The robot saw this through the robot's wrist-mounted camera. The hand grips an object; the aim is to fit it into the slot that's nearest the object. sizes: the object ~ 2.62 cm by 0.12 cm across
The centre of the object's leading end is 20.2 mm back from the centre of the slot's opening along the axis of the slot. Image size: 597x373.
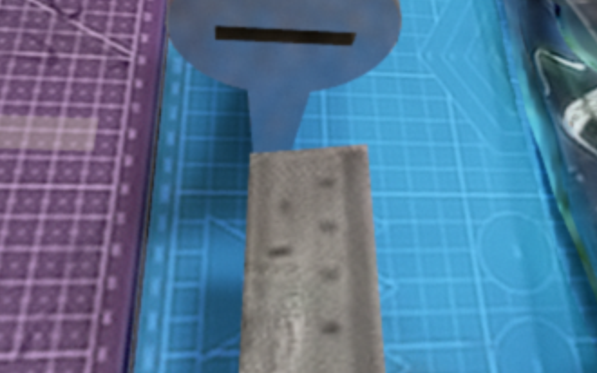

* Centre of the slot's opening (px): (286, 36)
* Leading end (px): (308, 150)
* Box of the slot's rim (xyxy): [214, 25, 356, 45]
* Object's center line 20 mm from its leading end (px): (309, 235)
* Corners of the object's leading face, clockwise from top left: (250, 153), (367, 143), (367, 146), (251, 156)
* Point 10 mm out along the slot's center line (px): (287, 75)
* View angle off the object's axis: 60 degrees
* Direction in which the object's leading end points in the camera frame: [-0.04, -0.85, 0.53]
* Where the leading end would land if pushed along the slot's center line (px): (305, 73)

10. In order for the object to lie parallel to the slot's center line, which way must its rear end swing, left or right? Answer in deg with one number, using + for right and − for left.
+1

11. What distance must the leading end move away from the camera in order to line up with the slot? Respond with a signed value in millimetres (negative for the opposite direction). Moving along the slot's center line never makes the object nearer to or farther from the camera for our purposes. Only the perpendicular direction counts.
-14.7

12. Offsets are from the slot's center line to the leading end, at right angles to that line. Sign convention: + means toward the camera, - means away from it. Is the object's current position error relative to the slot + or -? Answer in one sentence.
The error is -.

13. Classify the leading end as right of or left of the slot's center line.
Right

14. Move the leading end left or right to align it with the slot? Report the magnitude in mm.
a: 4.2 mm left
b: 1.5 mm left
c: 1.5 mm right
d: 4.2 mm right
a

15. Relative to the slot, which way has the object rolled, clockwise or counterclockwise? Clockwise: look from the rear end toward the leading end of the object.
Counterclockwise

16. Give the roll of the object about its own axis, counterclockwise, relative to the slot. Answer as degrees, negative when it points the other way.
+14

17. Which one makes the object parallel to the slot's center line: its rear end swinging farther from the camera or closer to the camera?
Farther
